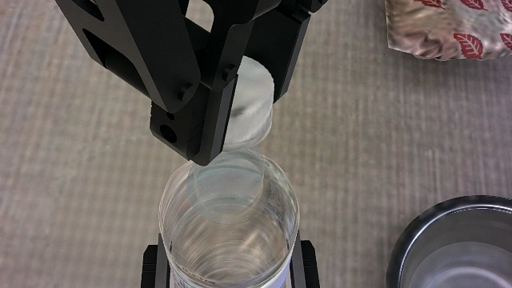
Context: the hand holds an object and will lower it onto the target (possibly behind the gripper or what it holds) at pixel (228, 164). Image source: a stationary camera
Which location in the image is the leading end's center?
[225, 118]

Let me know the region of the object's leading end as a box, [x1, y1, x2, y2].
[178, 88, 271, 152]

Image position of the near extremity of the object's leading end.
[225, 152]

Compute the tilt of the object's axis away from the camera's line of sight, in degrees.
46

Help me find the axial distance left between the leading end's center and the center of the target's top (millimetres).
17

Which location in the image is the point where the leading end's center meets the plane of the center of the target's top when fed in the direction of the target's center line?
[225, 143]

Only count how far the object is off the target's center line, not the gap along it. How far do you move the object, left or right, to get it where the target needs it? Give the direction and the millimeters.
1 mm right

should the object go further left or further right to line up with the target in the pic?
further right

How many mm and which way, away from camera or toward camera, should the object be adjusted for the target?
8 mm toward the camera.

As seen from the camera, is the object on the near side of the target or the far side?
far

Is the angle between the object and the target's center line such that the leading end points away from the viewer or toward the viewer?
toward

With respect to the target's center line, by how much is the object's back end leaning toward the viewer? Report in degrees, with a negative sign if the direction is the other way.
-15
